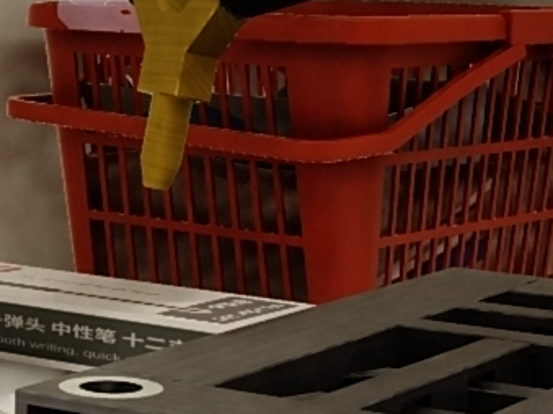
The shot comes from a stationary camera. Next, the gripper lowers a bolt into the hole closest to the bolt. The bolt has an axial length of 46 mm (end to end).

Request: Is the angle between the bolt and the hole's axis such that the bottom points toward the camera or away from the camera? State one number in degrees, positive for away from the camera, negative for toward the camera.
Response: -5
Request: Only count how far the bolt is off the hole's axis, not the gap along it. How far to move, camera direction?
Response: 7.5 mm toward the camera.
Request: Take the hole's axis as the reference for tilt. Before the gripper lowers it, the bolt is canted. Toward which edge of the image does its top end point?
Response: Right
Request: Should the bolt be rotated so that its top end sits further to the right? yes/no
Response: no
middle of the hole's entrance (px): x=111, y=387
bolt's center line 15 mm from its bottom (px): x=174, y=87
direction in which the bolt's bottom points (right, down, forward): [-0.19, 0.98, 0.04]
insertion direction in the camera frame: [-0.02, 0.99, 0.12]
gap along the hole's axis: 28.0 mm
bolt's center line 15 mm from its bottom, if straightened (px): x=158, y=85
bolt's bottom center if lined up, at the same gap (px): x=115, y=193
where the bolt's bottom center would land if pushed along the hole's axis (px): x=150, y=377
